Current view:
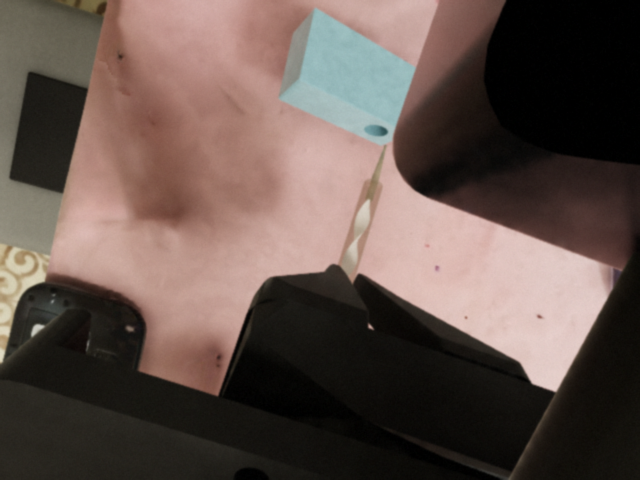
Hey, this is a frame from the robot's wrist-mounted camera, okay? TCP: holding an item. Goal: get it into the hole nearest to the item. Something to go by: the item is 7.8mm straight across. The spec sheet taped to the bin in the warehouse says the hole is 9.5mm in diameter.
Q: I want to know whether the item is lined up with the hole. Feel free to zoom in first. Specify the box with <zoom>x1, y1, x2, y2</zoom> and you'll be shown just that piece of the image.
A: <zoom>310, 110, 440, 240</zoom>
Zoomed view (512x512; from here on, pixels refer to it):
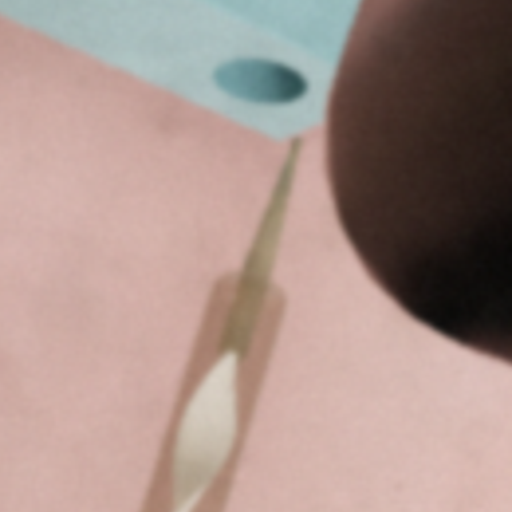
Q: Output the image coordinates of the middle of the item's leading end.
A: (298, 139)
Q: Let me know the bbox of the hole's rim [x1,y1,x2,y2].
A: [213, 58, 307, 104]
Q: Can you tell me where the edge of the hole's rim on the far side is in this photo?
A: (257, 103)
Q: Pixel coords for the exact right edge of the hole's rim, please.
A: (307, 88)
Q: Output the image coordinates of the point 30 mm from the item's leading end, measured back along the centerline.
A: (214, 408)
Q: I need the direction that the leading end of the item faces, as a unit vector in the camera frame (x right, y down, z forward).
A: [0.31, -0.92, 0.23]
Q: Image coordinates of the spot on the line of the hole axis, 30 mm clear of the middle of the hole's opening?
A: (209, 365)
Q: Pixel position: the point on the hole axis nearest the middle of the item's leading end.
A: (253, 121)
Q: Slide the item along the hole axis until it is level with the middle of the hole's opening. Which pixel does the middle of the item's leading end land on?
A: (305, 100)
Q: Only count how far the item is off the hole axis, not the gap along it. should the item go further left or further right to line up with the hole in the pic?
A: further left
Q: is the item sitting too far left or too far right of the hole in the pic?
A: too far right
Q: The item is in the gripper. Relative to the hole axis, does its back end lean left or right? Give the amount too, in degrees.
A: left, 7°
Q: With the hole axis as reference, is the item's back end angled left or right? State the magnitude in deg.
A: left, 7°
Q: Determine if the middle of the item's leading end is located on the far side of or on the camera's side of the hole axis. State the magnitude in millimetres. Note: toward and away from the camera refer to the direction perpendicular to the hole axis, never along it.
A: far side, 3 mm
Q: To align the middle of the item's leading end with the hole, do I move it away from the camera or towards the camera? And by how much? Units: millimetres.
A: towards, 3 mm
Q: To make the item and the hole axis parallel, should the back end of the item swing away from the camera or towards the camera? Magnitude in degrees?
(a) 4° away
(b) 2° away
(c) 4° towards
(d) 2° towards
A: a
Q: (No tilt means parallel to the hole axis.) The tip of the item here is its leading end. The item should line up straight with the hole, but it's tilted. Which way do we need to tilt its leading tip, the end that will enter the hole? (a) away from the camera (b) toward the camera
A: b
